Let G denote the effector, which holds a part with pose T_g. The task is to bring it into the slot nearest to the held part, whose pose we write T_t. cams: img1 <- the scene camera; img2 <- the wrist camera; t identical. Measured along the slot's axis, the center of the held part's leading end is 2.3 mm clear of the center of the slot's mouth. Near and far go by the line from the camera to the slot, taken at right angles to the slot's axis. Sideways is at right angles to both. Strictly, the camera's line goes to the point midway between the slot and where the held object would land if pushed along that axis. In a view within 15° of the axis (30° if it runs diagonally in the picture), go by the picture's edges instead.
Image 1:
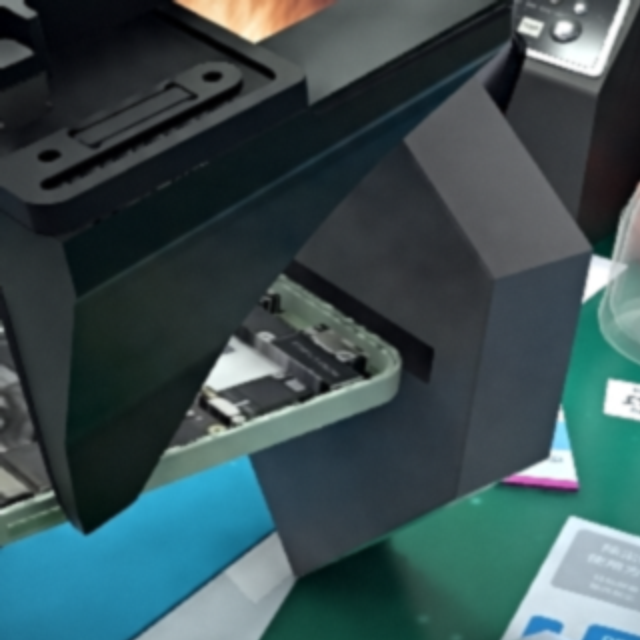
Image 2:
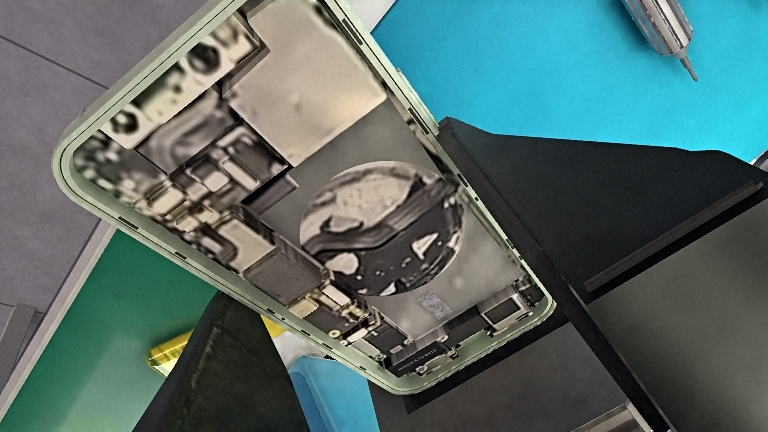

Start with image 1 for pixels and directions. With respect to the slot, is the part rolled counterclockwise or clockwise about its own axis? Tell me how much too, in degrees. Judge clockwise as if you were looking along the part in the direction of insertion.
1° clockwise
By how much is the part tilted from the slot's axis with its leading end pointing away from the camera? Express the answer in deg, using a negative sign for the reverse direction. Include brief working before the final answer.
If it were straight, the part would be seen about 53° from end-on
It's seen about 52° from end-on
Its back end leans 53 - 52 = 1° toward the camera, so its leading end points away from the camera
So: 1
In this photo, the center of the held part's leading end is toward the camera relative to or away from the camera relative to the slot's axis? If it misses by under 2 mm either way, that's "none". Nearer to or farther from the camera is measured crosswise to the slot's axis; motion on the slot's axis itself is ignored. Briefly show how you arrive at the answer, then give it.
Image 1: leading end at [319, 311], slot at [326, 299]
Image 2: leading end at [478, 349], slot at [483, 357]
Let g be the gap along the axis, d the offset away from image 1's camera, and s the offset downward in image 1
s ≈ 2.2 mm
In image 1 it looks 2.6 mm out along the axis: 0.8 g + 0.61 d = 2.6
In image 2 it looks -0.5 mm across the axis (down is positive): -0.95 d + 0.3 s = -0.5
Solving: g = 2.3 mm, d = 1.2 mm
So: none
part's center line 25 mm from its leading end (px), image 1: [234, 336]
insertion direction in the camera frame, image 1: [0.63, -0.27, 0.73]
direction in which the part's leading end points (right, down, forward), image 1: [0.61, -0.27, 0.74]
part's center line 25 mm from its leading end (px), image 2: [448, 322]
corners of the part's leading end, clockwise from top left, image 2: [412, 378], [541, 302], [550, 318], [417, 395]
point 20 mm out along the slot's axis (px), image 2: [461, 335]
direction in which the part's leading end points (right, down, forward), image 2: [0.54, 0.55, 0.63]
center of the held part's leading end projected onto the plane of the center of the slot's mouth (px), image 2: [480, 352]
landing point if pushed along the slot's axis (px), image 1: [326, 308]
